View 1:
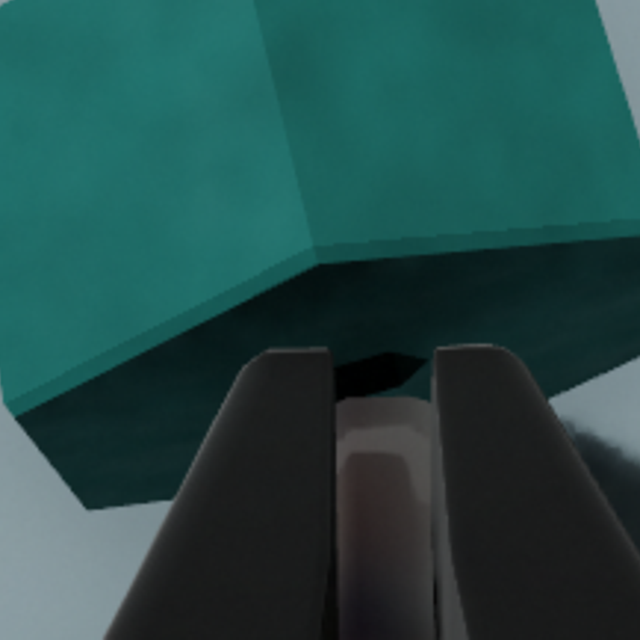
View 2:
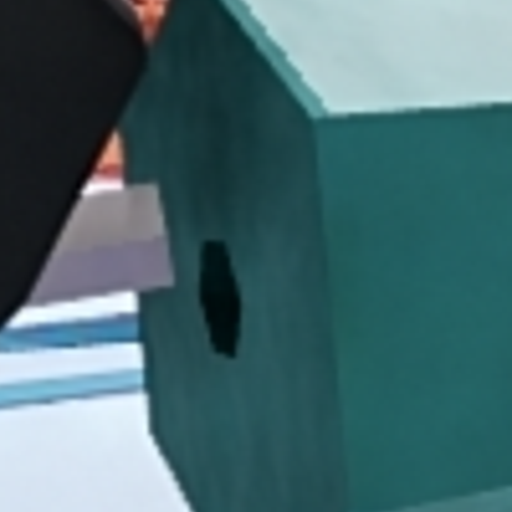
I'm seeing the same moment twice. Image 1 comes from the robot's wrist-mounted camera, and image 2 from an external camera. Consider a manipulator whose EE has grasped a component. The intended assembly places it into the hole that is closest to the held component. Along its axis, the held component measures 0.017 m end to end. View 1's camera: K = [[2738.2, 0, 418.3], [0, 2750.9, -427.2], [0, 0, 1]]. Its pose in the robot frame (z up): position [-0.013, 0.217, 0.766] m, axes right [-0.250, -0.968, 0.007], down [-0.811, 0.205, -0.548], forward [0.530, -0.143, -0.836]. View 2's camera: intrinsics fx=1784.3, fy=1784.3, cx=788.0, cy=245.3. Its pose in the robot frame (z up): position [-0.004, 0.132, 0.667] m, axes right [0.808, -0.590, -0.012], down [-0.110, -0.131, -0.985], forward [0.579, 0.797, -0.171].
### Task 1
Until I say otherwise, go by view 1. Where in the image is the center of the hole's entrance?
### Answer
[360, 379]

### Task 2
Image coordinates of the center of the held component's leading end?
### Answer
[383, 408]

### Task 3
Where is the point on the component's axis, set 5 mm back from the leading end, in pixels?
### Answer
[384, 538]

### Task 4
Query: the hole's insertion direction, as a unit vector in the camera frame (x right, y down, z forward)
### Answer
[-0.25, -0.81, 0.53]

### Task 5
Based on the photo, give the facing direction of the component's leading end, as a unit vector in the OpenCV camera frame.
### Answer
[-0.01, -0.88, 0.47]

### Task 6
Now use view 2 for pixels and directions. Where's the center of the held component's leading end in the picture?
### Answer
[164, 233]

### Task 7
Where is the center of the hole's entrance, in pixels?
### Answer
[219, 298]

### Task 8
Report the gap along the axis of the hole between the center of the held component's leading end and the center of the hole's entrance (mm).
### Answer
2.3 mm

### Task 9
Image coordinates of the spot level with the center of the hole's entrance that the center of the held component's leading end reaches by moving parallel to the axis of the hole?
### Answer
[217, 227]

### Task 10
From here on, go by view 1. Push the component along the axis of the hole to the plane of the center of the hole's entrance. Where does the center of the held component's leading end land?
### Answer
[369, 352]

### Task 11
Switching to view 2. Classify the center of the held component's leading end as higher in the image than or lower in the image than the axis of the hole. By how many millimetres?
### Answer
higher, 3.1 mm

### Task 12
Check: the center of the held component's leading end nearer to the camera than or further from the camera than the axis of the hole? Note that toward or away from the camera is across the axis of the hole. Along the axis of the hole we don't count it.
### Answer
nearer

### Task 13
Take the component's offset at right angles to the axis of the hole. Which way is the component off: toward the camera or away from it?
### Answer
Toward the camera, 1.0 mm.

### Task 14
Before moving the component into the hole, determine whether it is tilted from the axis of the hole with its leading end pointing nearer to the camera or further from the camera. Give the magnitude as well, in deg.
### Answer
nearer, 14 degrees

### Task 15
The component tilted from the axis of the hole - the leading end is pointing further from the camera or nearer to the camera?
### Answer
nearer
